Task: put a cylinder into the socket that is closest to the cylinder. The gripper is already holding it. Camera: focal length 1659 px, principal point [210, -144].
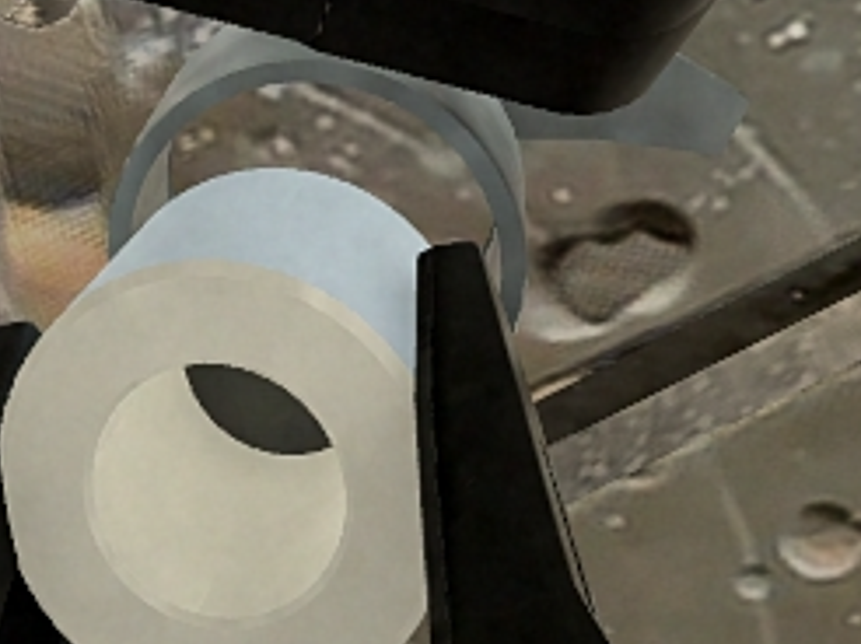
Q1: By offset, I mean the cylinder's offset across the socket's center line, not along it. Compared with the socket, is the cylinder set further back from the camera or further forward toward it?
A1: Further back
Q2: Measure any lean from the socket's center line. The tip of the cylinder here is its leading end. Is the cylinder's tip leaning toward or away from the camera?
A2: It's leaning away from the camera.
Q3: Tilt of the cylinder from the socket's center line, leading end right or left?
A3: Right
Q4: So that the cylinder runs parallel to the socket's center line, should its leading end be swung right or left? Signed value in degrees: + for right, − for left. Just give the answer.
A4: -4
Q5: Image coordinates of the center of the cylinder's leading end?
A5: [284, 348]
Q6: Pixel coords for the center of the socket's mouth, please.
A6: [312, 261]
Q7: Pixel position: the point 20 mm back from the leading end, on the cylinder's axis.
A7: [245, 431]
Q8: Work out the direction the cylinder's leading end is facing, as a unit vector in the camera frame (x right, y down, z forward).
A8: [0.20, -0.04, 0.98]
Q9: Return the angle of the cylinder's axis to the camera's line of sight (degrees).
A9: 21
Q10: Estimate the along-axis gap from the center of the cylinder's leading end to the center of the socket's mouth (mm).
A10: 3.5
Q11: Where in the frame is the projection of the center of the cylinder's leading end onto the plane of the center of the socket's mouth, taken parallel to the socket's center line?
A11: [289, 331]
